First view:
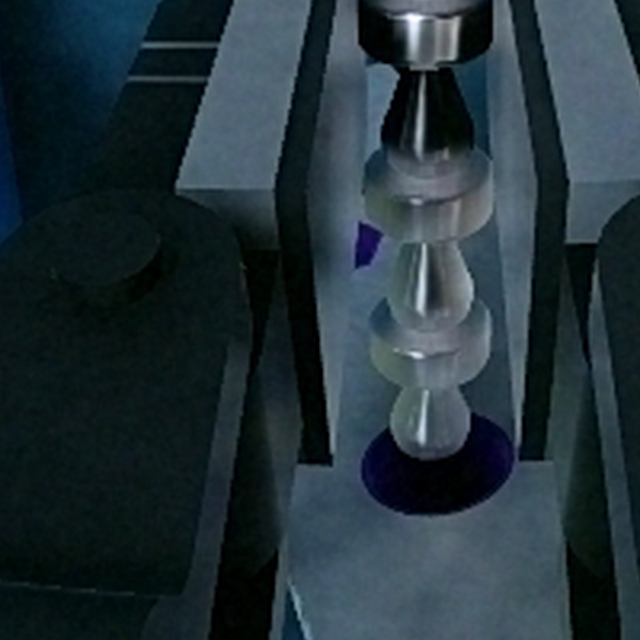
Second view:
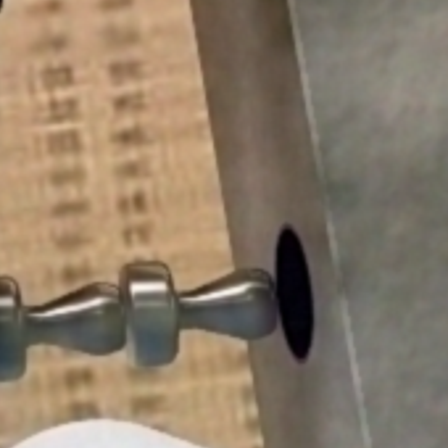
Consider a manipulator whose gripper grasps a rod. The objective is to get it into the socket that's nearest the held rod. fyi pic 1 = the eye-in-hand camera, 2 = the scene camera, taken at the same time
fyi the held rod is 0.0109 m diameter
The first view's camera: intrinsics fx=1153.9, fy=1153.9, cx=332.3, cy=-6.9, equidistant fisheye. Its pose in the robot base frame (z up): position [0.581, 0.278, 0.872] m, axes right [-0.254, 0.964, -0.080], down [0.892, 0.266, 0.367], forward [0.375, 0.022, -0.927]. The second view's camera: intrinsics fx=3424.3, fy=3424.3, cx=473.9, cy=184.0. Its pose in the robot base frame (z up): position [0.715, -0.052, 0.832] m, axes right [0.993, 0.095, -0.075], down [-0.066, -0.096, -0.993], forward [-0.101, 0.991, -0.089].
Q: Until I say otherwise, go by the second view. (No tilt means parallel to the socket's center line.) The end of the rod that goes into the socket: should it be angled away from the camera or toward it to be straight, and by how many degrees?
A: Away from the camera, 6°

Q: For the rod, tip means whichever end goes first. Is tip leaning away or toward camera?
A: toward
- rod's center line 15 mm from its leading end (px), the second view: (131, 315)
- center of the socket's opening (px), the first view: (437, 461)
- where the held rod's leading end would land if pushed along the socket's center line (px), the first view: (433, 457)
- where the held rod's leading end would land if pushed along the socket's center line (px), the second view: (295, 299)
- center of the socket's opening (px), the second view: (293, 293)
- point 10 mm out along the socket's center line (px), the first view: (425, 386)
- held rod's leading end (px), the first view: (430, 441)
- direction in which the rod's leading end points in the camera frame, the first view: [0.05, 0.93, 0.36]
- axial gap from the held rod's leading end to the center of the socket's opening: 2.3 mm
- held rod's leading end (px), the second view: (274, 301)
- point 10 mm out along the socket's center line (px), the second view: (201, 304)

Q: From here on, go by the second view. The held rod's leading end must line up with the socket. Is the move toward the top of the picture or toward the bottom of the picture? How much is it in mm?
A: up, 0.6 mm
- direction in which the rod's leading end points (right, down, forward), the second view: [0.97, -0.09, 0.20]

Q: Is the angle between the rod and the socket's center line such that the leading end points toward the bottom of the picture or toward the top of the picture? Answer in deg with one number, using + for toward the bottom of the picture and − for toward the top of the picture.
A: 1
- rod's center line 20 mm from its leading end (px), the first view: (429, 276)
